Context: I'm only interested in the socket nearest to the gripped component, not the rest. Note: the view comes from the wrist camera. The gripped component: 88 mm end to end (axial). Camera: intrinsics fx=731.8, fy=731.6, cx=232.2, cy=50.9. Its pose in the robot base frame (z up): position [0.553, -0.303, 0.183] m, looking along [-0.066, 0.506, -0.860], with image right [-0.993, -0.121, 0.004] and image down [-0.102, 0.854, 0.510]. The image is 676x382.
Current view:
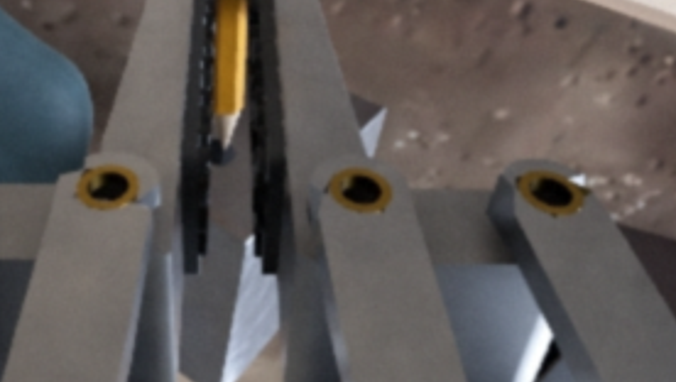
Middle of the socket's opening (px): [213, 151]
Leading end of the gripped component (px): [224, 149]
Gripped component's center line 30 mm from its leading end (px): [228, 35]
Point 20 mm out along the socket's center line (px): [222, 81]
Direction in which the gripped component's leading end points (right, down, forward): [-0.03, 0.87, 0.48]
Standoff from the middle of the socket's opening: 2.8 mm
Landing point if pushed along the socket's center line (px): [223, 159]

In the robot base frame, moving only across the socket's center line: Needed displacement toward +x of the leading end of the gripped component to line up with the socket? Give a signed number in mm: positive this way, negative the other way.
+2.4

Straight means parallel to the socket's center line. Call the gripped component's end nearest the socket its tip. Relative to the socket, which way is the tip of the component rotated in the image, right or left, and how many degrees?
Right, 5 degrees

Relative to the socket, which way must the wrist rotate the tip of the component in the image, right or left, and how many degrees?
Left, 5 degrees

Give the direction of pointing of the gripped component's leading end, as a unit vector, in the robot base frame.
[-0.09, 1.00, 0.03]

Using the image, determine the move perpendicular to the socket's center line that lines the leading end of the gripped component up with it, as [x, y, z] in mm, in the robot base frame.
[2.4, 0.0, -2.5]

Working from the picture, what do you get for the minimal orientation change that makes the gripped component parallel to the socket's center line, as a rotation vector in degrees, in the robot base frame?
[-2, 0, -5]

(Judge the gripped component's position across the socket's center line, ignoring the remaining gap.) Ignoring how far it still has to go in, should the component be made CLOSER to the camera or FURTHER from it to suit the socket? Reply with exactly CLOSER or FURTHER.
FURTHER

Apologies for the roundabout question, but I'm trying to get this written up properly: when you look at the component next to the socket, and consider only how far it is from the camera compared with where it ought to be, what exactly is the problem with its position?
It's too close to the camera
